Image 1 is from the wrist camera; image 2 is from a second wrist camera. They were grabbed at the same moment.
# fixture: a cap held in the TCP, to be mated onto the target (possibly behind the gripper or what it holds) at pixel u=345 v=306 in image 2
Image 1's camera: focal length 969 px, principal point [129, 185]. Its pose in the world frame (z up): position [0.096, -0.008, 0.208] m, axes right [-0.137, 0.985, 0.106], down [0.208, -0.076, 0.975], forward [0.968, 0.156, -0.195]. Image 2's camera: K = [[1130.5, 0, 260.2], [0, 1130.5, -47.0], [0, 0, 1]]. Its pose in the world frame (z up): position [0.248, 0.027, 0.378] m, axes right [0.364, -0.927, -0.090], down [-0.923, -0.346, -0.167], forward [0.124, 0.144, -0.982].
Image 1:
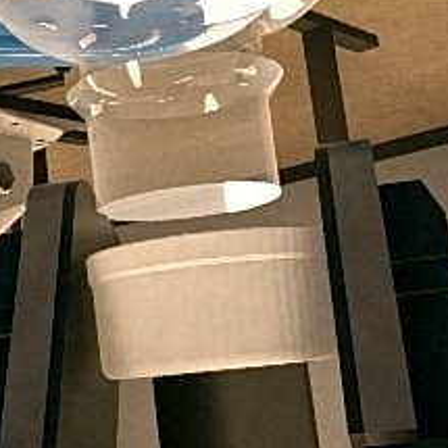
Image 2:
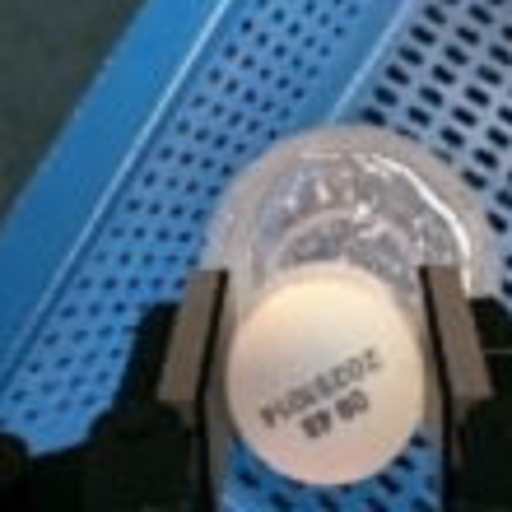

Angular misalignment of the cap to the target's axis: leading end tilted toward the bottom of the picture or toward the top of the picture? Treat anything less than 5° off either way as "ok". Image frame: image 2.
ok
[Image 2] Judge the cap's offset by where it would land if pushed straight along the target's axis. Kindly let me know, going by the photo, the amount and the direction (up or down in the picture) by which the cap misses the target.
Down, 7 mm
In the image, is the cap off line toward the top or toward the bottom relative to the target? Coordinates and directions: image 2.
Toward the bottom
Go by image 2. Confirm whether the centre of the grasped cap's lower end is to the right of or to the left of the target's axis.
left
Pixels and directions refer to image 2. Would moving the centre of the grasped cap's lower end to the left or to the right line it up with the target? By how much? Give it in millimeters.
right, 3 mm
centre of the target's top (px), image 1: [188, 203]
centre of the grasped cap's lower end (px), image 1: [207, 248]
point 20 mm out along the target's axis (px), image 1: [206, 353]
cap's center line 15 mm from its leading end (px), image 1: [220, 369]
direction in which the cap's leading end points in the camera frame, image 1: [-0.10, -0.98, 0.19]
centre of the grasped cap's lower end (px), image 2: [326, 361]
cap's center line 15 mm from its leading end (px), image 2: [324, 381]
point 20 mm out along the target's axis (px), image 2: [343, 325]
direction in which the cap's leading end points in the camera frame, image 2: [0.08, 0.17, 0.98]
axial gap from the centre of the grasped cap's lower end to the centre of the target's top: 7 mm
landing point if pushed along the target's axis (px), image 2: [328, 353]
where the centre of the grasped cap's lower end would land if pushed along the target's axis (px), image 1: [200, 191]
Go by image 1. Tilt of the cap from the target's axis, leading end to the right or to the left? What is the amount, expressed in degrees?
right, 1°
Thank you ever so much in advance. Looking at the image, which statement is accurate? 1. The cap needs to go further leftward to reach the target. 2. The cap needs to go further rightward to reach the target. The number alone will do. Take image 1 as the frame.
1
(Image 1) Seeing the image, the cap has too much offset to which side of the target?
The right
